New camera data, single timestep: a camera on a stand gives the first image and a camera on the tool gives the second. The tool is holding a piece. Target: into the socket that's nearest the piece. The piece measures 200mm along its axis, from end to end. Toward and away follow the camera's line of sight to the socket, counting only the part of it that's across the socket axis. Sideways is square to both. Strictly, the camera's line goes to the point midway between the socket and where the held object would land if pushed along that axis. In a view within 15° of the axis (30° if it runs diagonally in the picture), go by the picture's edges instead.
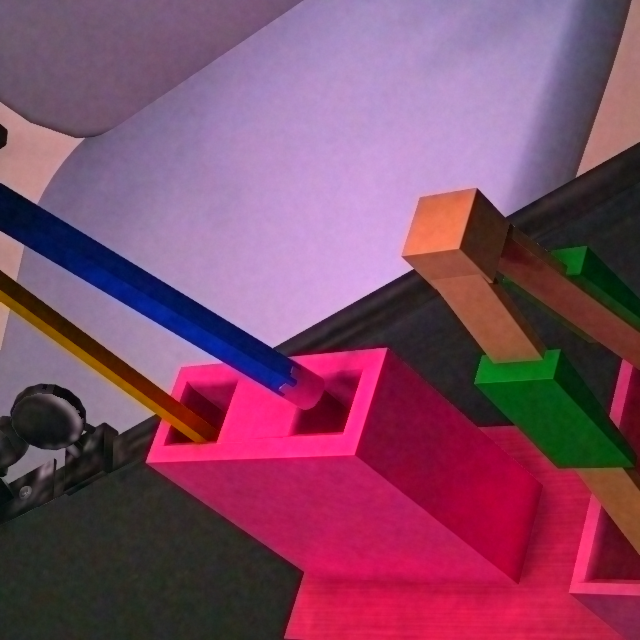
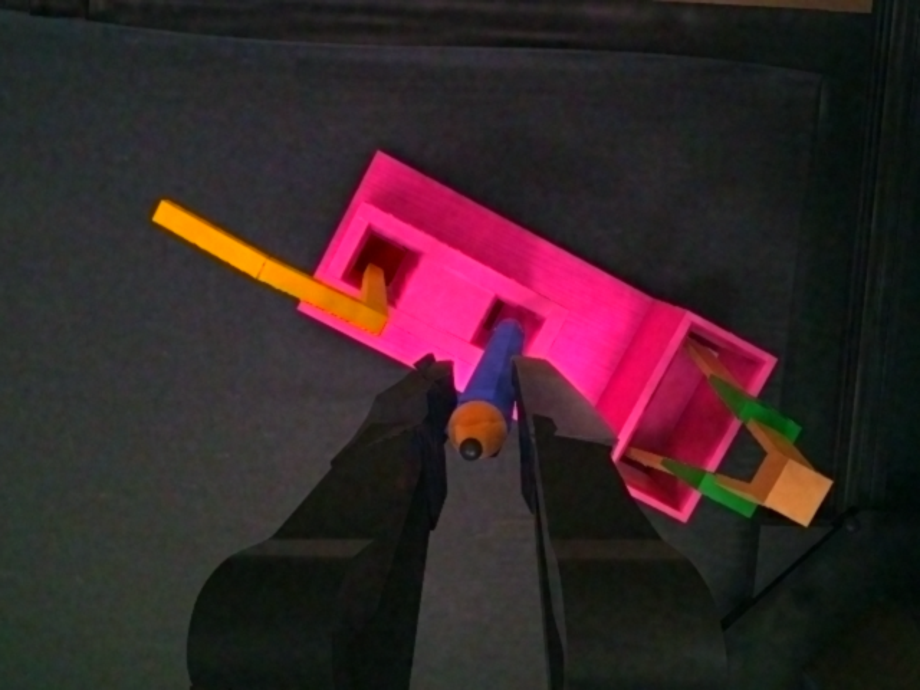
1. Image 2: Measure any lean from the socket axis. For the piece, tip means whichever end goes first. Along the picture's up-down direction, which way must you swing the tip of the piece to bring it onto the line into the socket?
Upward
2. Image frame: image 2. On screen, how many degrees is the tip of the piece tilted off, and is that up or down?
2°, down
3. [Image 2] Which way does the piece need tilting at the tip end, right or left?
Left
